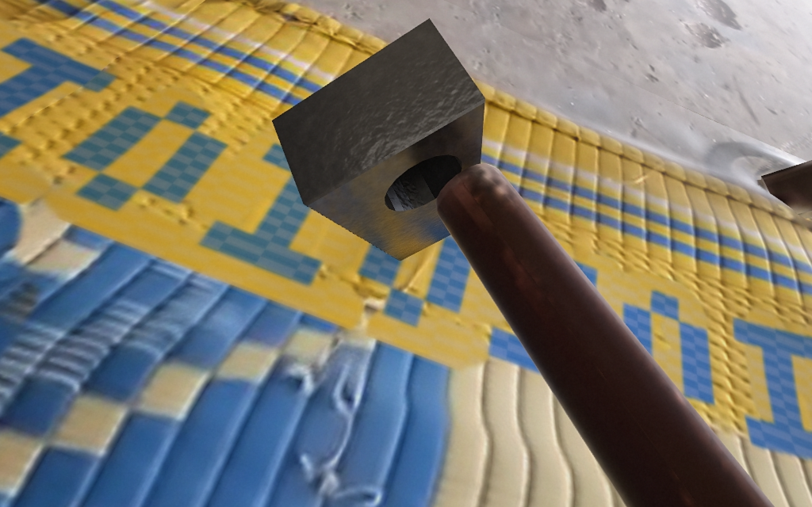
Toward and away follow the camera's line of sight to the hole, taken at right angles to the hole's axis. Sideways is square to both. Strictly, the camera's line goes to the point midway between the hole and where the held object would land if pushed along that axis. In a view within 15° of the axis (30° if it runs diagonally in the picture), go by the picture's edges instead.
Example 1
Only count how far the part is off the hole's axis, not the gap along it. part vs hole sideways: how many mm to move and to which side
10.1 mm, left

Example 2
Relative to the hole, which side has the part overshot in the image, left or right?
Right

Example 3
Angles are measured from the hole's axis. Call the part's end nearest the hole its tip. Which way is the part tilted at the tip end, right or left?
Left

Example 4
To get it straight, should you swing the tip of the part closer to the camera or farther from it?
closer

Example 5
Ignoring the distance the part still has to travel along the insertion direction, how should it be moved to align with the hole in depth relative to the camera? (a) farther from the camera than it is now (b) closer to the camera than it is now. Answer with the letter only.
b

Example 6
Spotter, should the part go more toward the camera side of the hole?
Yes
